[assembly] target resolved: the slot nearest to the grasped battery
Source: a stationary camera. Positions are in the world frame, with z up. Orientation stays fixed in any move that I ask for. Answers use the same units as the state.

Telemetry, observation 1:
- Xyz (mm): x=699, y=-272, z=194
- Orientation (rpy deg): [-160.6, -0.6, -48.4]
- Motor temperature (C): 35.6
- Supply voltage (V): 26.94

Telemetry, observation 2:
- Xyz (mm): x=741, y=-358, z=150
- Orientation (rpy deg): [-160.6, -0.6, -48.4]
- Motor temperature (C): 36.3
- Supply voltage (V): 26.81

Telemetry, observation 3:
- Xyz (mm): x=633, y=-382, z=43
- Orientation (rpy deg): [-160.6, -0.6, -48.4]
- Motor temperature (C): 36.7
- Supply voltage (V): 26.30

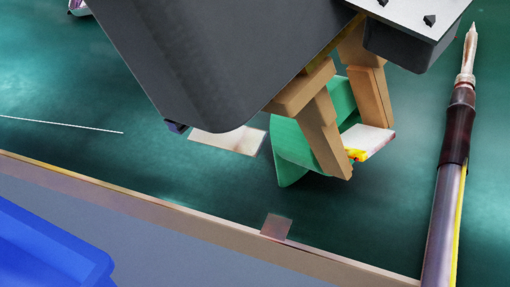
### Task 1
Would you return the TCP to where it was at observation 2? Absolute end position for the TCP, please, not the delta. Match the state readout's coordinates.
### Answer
x=741, y=-358, z=150
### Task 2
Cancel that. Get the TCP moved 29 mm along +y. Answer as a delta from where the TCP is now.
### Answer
x=0, y=29, z=0
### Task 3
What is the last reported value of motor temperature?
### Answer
36.7 C
